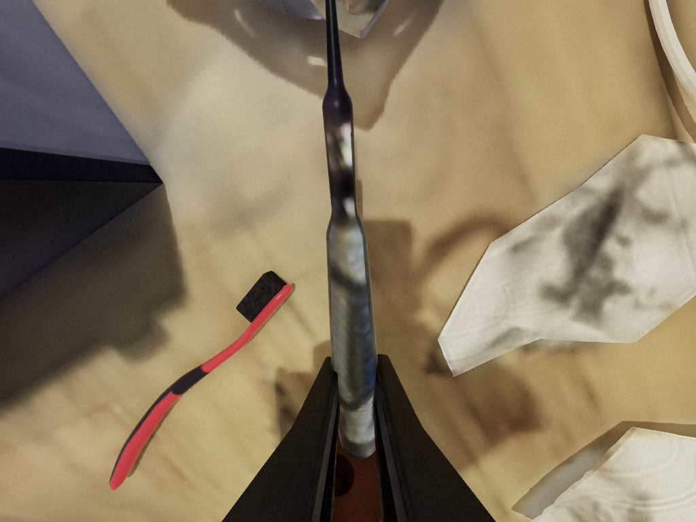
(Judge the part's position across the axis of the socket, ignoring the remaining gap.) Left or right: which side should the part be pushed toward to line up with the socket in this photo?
left

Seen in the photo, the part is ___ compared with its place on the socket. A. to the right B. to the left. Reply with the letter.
A

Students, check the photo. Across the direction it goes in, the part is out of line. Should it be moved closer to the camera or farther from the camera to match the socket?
Farther

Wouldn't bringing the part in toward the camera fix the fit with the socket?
No

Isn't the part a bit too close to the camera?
Yes

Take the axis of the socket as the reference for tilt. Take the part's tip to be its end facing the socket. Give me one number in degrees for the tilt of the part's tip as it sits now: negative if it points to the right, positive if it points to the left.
-10°

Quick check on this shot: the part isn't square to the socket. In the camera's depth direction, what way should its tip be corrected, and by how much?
Toward the camera, 16°
